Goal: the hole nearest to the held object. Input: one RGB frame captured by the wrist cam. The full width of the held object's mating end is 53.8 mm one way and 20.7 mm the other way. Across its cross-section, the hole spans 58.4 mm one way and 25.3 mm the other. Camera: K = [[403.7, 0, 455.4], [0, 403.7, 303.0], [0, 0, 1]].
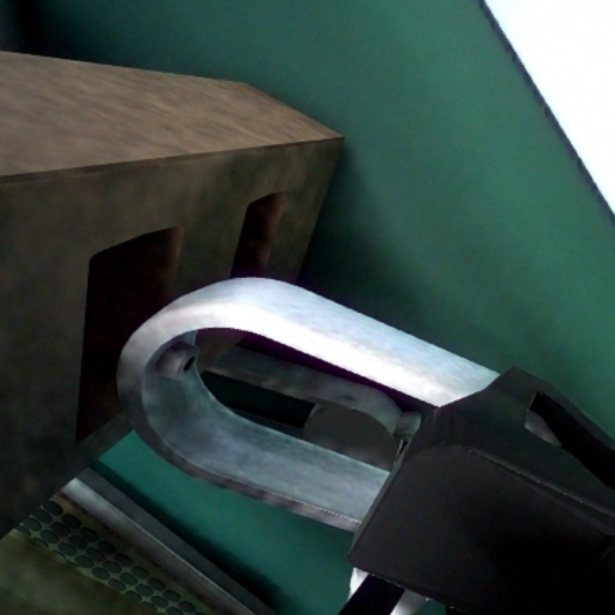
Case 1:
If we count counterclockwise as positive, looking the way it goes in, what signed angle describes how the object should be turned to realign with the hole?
6°

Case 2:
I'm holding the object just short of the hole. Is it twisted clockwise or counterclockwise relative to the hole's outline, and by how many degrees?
Clockwise, 6 degrees.

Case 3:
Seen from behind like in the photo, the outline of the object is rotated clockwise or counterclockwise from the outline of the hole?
clockwise

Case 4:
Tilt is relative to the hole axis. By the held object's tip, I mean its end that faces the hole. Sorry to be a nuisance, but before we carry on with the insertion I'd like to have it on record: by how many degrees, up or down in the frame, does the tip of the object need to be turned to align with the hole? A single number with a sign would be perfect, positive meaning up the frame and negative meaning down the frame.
+4°

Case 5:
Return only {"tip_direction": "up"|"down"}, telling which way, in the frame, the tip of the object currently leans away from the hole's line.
{"tip_direction": "down"}

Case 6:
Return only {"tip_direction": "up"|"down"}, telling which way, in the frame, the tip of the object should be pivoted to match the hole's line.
{"tip_direction": "up"}

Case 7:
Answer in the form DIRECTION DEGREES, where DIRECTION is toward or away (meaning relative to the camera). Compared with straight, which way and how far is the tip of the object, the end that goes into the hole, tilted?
toward 4

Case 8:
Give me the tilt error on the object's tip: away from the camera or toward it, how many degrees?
Toward the camera, 4°

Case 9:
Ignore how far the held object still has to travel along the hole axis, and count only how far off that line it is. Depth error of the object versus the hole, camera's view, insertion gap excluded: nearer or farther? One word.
nearer

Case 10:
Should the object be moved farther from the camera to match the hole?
Yes
